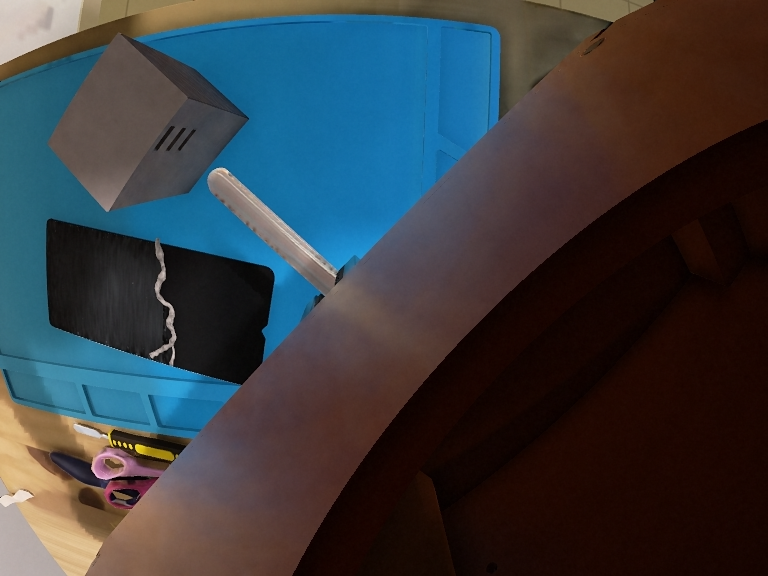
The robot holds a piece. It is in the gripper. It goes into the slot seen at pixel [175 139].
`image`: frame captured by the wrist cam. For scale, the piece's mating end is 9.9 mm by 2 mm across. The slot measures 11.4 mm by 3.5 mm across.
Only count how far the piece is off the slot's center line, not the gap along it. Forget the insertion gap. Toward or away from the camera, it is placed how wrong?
Too much toward the camera
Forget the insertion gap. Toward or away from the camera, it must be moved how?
Away from the camera
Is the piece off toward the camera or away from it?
toward
